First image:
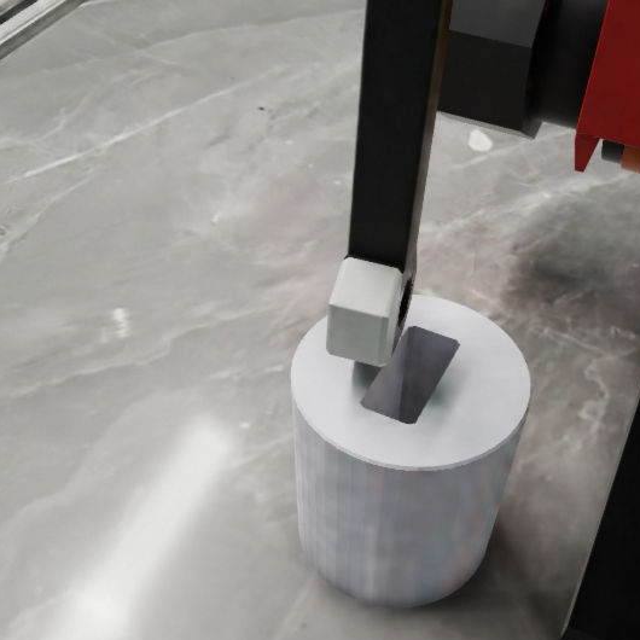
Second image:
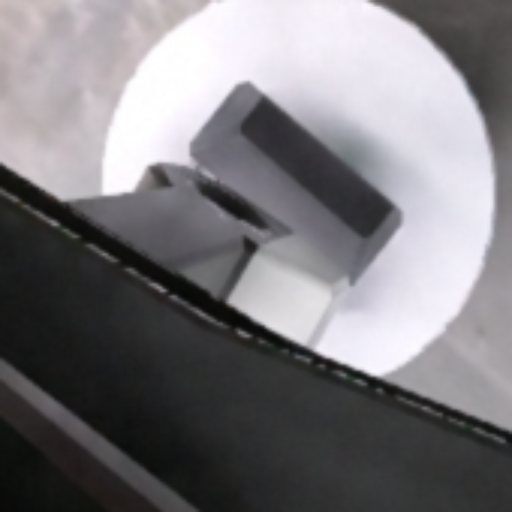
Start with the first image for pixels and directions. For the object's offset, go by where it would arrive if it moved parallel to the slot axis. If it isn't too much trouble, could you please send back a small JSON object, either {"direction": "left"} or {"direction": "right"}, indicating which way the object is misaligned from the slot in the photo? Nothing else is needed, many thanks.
{"direction": "left"}
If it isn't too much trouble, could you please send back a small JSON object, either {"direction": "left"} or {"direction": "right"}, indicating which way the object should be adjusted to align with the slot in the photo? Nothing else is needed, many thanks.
{"direction": "right"}
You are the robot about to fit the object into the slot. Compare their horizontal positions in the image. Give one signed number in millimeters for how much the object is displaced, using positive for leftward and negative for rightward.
+8.2 mm
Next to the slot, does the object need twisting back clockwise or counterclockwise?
clockwise
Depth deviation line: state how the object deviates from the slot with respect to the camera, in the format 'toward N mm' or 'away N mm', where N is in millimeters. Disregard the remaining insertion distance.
away 2.3 mm
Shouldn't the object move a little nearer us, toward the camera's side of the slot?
Yes
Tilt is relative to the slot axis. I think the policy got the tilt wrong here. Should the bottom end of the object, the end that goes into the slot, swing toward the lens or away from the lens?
away
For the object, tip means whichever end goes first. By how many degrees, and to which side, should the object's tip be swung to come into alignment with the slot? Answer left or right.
2 degrees, right
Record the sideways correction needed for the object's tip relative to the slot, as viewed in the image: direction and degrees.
Right, 2°
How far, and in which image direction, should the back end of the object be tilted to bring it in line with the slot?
2° to the left
